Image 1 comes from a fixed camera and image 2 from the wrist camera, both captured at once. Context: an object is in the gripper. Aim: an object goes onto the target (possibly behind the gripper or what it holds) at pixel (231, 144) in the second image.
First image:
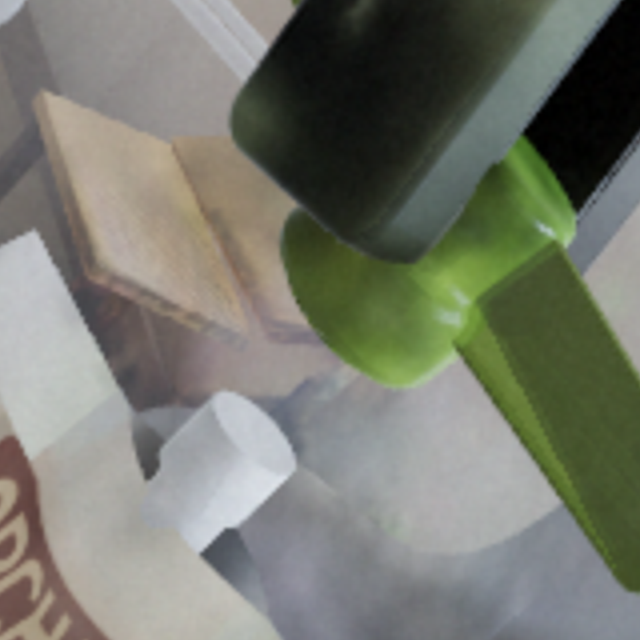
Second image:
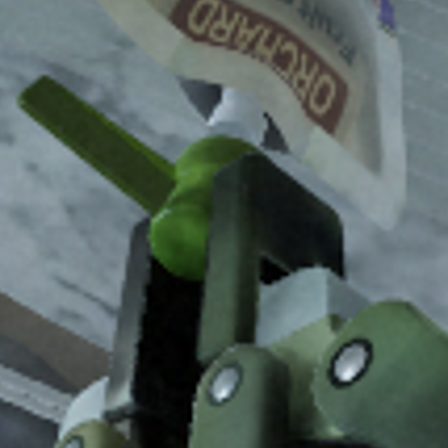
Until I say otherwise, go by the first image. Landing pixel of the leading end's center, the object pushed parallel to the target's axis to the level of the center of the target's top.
[226, 422]

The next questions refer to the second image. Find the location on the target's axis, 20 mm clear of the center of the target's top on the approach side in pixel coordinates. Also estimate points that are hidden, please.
[208, 213]

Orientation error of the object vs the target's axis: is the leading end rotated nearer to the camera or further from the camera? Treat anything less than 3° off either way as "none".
further

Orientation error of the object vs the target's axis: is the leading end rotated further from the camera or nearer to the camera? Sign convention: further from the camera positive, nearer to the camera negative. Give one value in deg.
4

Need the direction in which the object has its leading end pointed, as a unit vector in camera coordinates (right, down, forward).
[0.33, -0.29, 0.90]

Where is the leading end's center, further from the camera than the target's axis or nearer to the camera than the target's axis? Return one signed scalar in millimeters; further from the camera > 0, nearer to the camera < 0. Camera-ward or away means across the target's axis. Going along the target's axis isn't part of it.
-3

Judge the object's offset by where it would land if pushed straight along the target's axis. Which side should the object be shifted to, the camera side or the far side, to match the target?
The far side, 3 mm.

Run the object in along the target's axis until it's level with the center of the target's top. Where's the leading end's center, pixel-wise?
[247, 132]

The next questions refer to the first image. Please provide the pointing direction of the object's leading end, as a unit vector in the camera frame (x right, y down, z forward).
[-0.74, 0.55, 0.39]

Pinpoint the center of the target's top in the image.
[255, 432]

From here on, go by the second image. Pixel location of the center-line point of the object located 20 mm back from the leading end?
[191, 244]

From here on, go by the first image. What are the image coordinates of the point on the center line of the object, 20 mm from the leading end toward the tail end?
[525, 170]

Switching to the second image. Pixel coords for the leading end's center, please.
[232, 180]

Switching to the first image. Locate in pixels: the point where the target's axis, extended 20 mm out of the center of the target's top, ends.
[411, 279]

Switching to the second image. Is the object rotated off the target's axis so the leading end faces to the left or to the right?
right

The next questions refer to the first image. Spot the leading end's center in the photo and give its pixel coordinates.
[337, 312]

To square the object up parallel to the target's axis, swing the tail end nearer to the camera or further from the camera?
further

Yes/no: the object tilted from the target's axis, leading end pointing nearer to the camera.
no
